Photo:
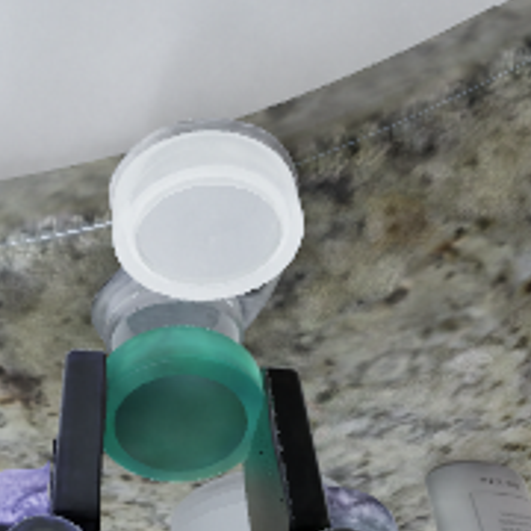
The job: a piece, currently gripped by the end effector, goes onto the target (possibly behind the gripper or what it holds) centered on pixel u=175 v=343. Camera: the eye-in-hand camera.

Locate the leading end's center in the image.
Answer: (178, 391)

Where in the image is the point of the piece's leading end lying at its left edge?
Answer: (95, 397)

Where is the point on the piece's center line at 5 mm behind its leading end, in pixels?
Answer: (179, 410)

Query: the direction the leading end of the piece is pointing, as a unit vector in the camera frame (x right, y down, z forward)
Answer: [-0.08, -0.68, 0.73]

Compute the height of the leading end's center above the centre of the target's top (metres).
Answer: 0.0112 m

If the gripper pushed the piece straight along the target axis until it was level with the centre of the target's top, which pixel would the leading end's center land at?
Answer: (175, 343)

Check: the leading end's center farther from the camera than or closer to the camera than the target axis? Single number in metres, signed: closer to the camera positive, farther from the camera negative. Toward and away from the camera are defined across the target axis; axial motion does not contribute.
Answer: +0.0001

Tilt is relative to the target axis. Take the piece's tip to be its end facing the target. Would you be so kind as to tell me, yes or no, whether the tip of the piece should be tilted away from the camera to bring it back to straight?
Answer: No

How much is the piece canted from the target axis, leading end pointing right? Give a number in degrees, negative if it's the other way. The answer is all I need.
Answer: +1

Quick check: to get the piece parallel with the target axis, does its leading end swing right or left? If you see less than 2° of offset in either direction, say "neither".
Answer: neither
